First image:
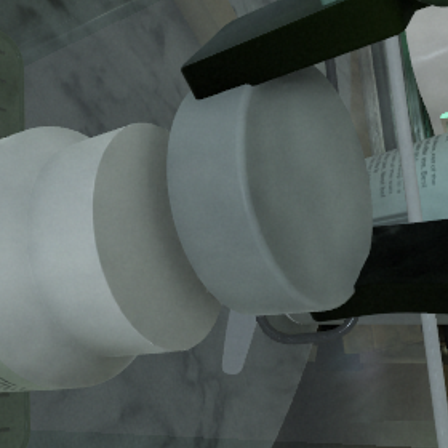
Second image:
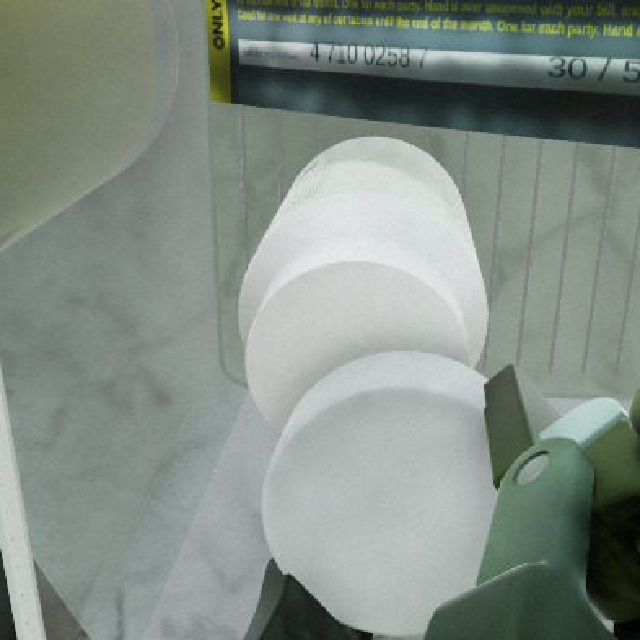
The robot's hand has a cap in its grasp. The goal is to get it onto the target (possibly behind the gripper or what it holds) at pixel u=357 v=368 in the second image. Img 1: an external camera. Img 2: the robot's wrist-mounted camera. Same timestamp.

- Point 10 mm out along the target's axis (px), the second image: (354, 394)

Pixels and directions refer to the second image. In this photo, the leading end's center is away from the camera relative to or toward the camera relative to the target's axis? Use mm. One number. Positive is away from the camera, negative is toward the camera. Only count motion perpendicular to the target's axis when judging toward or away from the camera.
17.5

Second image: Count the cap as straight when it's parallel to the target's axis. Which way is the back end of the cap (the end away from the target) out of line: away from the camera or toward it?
Toward it

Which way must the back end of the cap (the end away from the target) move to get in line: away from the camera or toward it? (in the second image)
Away from the camera
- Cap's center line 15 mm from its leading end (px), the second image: (402, 515)
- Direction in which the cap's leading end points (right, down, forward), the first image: [-0.73, 0.13, 0.67]
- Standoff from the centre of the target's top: 6.4 mm
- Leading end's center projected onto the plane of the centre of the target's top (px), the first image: (216, 202)
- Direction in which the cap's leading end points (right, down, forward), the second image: [0.03, -0.27, 0.96]
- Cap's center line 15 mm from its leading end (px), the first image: (314, 180)

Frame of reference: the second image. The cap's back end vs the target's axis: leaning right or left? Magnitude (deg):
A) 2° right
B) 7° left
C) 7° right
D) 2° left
D
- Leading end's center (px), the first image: (245, 196)
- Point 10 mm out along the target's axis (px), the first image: (218, 225)
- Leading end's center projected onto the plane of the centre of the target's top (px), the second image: (405, 454)
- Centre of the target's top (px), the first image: (169, 235)
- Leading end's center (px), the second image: (405, 473)
